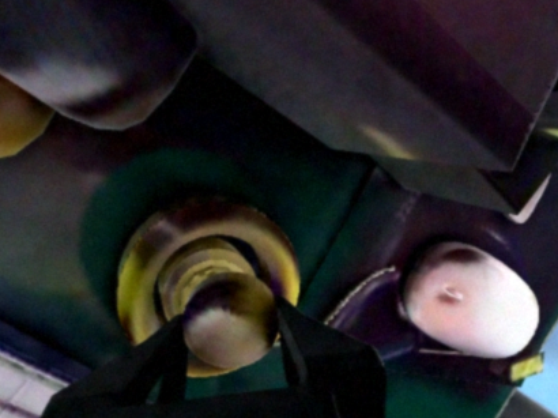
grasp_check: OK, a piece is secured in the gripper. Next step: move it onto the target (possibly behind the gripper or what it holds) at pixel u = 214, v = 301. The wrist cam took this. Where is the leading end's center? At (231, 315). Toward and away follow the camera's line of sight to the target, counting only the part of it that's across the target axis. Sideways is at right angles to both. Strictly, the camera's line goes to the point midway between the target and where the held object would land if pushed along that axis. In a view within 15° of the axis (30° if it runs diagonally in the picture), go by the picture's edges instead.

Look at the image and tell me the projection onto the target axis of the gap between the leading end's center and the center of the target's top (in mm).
33
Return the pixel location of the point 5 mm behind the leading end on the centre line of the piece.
(231, 320)
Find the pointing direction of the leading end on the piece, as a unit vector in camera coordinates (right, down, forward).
[-0.08, -0.24, 0.97]
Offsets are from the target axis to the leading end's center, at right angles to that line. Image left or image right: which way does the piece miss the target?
Image right
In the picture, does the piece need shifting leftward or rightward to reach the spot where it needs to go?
It needs shifting leftward.
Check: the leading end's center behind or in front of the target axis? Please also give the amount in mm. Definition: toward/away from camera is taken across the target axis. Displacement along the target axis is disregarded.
6 mm in front
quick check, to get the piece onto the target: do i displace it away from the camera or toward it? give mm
away from the camera, 6 mm
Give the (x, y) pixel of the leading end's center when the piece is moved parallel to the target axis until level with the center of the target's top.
(216, 287)
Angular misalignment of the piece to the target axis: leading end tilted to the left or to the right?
right
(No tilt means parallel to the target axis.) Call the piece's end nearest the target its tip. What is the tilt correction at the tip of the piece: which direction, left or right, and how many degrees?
Left, 14.7°
